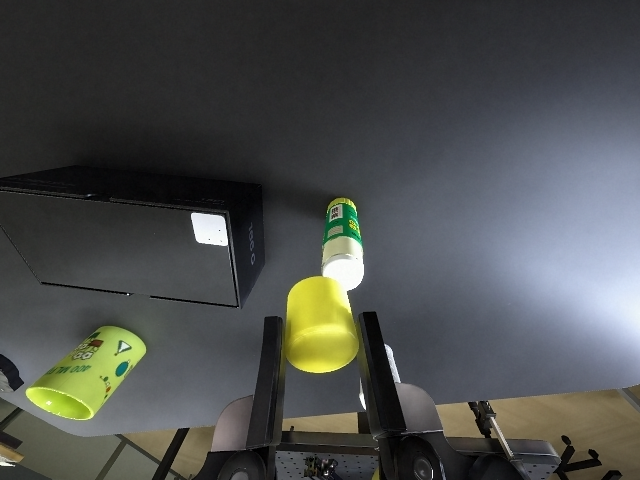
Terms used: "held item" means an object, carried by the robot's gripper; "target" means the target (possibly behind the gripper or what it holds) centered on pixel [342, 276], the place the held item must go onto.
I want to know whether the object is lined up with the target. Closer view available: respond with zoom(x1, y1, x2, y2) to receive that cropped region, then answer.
zoom(230, 250, 380, 400)
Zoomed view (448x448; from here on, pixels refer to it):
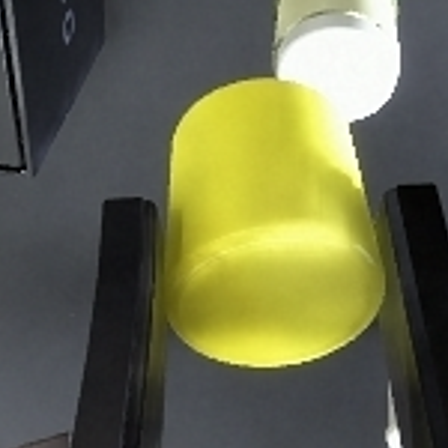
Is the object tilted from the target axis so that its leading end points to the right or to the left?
left
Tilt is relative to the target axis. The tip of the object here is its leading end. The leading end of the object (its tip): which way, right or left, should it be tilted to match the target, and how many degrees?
Right, 9°
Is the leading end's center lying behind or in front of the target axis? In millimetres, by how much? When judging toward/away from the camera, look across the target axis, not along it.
in front, 2.3 mm
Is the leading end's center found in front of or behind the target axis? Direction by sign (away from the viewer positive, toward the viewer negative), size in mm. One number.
-2.3
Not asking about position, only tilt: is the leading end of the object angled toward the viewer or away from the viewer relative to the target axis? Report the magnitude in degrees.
0°
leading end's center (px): (261, 148)
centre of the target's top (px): (336, 78)
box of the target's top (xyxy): [275, 27, 397, 124]
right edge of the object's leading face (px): (349, 144)
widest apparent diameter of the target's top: 122 px
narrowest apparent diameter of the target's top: 96 px
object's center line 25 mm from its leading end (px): (273, 278)
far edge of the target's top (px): (332, 124)
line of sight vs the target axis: 38°
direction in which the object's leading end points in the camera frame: [-0.07, -0.49, 0.87]
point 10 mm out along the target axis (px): (336, 110)
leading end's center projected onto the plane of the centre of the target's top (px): (272, 65)
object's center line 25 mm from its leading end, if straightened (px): (245, 277)
